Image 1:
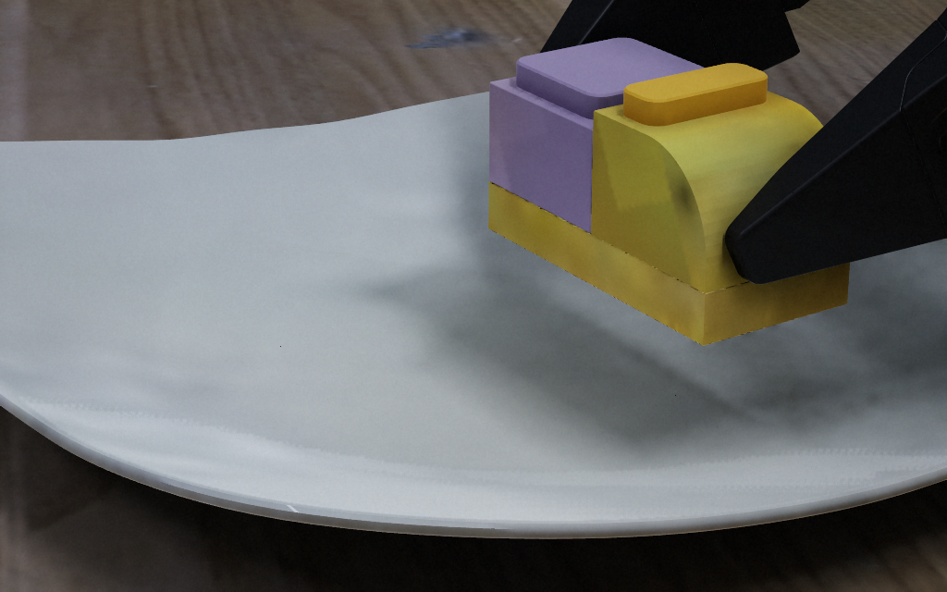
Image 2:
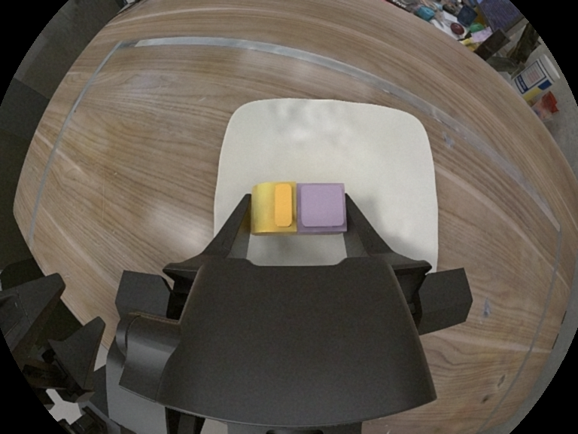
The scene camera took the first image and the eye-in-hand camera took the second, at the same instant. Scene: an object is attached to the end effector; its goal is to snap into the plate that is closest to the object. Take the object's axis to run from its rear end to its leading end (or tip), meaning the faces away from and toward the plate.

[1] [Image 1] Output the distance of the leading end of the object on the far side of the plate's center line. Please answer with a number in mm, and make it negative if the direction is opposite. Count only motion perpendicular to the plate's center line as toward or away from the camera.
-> -22
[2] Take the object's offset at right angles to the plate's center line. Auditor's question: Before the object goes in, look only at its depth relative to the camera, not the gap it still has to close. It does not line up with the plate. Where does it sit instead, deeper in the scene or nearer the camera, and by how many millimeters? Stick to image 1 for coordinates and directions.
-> Nearer the camera, 22 mm
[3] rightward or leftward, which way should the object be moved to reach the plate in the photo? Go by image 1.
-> leftward
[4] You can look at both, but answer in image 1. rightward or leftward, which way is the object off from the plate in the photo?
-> rightward
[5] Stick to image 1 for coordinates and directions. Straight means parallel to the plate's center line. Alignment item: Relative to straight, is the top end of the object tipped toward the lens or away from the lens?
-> The top end is tipped 3.1° toward the lens.
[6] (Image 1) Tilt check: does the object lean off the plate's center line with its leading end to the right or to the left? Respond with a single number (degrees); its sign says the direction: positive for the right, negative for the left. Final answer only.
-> 2.7
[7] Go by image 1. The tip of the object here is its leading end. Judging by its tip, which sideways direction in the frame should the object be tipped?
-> Left
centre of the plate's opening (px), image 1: (506, 284)
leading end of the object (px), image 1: (661, 265)
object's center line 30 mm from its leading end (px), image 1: (666, 106)
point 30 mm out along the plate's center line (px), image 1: (515, 133)
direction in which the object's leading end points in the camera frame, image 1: [0.00, 0.92, 0.39]
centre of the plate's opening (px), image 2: (336, 205)
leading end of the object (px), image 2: (296, 214)
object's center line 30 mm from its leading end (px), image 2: (296, 206)
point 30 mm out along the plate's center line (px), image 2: (345, 199)
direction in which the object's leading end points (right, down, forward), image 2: [0.03, 0.16, 0.99]
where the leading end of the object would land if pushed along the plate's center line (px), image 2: (296, 216)
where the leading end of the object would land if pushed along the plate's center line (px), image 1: (655, 336)
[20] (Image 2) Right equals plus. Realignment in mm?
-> 35 mm
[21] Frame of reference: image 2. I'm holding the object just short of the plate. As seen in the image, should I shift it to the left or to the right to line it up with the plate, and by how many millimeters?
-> To the right, 35 mm
